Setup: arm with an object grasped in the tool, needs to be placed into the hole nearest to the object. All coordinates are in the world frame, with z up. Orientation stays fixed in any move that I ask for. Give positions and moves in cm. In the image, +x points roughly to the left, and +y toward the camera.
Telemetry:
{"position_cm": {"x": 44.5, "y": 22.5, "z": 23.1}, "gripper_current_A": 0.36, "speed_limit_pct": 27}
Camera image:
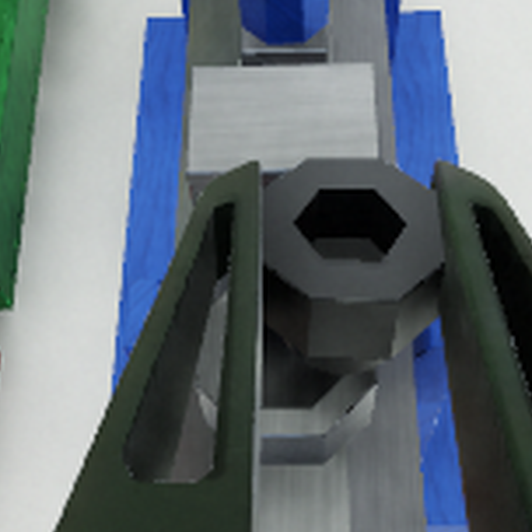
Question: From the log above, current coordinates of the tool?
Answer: {"x": 44.5, "y": 22.5, "z": 23.1}
